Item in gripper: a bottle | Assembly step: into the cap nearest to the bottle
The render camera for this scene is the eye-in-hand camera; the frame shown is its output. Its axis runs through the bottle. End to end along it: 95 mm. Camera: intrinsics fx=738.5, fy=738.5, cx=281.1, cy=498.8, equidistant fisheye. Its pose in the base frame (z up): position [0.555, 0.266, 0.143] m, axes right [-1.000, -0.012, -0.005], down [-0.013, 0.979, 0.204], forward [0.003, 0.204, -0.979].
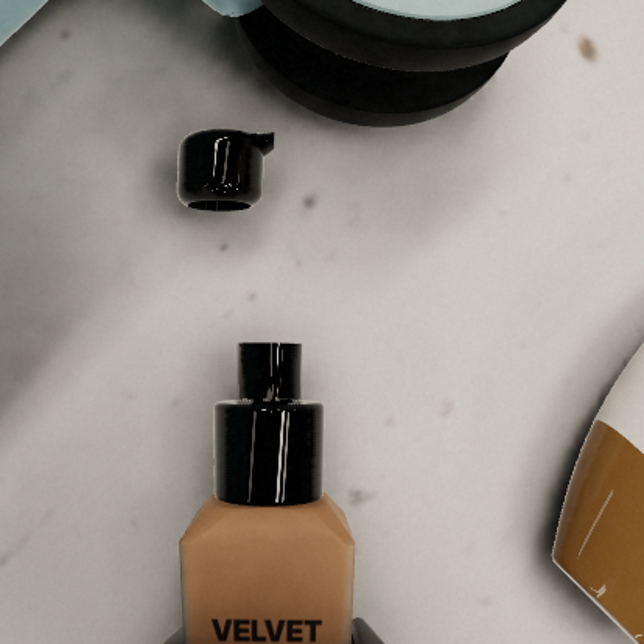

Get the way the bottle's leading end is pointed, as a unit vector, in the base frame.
[0.01, -1.00, -0.02]
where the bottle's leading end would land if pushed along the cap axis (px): (273, 204)
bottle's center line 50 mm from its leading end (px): (269, 621)
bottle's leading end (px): (269, 343)
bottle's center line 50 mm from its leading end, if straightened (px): (263, 618)

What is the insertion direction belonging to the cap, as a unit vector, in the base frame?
[-0.01, -1.00, 0.01]
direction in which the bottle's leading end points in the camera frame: [0.00, -0.98, -0.19]
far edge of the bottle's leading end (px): (268, 343)

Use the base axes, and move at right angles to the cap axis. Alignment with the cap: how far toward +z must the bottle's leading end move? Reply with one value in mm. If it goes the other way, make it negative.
-1.5

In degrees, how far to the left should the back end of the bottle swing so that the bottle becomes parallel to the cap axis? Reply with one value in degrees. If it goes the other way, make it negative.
1

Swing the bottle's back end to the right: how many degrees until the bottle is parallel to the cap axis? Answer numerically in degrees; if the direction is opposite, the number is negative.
-1
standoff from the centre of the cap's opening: 24.2 mm
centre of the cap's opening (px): (219, 205)
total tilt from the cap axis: 2 degrees
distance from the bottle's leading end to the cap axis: 9.5 mm
